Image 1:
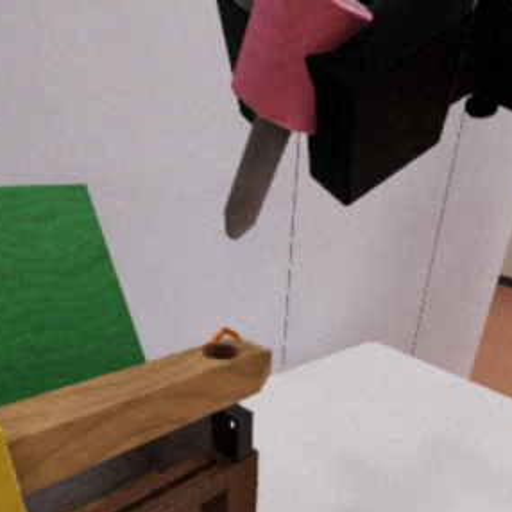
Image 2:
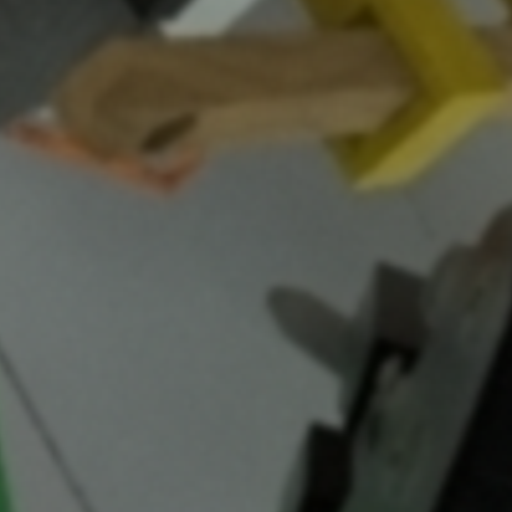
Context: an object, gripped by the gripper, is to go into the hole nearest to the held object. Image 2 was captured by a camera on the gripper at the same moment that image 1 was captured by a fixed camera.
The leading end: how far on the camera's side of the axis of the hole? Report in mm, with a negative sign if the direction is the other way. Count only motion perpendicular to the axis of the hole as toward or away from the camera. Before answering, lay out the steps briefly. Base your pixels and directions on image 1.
Image 1: leading end at (232, 237), hole at (220, 351)
Image 2: leading end at (271, 294), hole at (169, 133)
Let g be the gap along the axis, d the offset away from image 1's camera, and s the offset to the right in image 1
s ≈ 2.0 mm
In image 1 it looks 18.1 mm out along the axis: 0.91 g + 0.42 d - 0.01 s = 18.1
In image 2 it looks 0.3 mm across the axis (right is positive): -1.0 d + 0.04 s = 0.3
Solving: g = 20.0 mm, d = -0.2 mm
Answer: +0.2
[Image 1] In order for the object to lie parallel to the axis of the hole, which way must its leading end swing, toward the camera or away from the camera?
Toward
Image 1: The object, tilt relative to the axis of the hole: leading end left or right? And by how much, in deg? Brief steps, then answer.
Leading end at (232, 237)
20 mm back along its center line: (281, 102)
If it were straight, that would be at (232, 84)
The difference has a component of 46.7 px right
At about 7.58 px/mm, that's 46.7 / 7.58 = 6.2 mm
Its tail end leans asin(6.2 / 20) = 18° that way, so its leading end points left
Answer: Left, 18°
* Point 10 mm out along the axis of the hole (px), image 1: (220, 298)
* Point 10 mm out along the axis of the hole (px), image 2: (219, 215)
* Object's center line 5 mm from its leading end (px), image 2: (308, 321)
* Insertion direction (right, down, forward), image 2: [-0.52, -0.84, 0.16]
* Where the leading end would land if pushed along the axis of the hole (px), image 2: (168, 125)
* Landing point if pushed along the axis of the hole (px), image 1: (232, 352)
